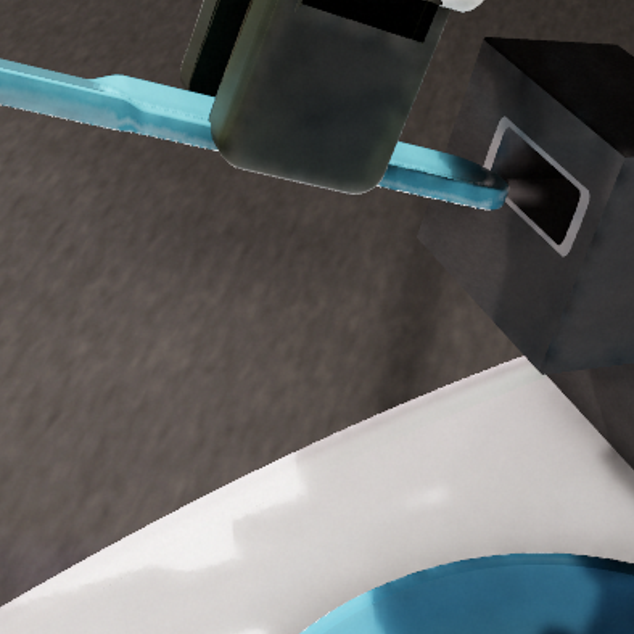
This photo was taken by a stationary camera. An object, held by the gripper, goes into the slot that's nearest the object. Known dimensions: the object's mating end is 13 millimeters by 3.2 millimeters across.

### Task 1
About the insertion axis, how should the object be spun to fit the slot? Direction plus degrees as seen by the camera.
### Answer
CW 7°

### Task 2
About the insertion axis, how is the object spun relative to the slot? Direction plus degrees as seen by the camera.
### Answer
CCW 7°

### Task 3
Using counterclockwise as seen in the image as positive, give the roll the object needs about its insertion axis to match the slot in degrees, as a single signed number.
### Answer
-7

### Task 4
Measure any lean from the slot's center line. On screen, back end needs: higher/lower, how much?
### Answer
Lower, 12°

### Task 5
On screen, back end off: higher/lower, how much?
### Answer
Higher, 12°

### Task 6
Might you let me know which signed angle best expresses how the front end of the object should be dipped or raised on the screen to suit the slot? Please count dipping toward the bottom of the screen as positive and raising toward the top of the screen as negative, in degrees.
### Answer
-12°

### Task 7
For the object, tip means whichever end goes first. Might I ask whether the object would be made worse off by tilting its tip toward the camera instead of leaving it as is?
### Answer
Yes

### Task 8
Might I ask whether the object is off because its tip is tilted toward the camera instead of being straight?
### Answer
Yes

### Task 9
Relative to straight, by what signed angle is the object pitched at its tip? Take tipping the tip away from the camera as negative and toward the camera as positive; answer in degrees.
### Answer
+4°

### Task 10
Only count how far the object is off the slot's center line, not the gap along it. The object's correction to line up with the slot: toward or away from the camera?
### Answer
Toward

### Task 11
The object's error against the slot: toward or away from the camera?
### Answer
Away

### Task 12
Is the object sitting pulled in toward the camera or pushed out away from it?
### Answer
Pushed out away from the camera, 1.6 mm.
